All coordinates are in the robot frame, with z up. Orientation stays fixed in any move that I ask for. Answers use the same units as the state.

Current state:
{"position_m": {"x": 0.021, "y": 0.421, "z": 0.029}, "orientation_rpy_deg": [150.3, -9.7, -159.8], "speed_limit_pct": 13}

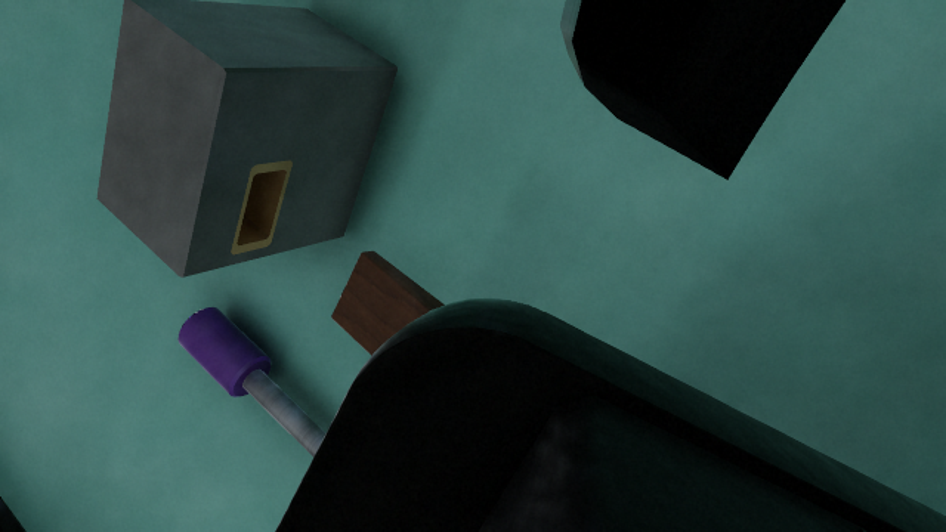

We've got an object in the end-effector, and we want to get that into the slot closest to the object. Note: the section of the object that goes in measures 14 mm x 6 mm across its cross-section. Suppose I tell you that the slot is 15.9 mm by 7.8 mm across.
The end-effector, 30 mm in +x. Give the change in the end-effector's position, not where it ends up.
{"x": 0.030, "y": 0.000, "z": 0.000}
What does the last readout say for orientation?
[150.3, -9.7, -159.8]
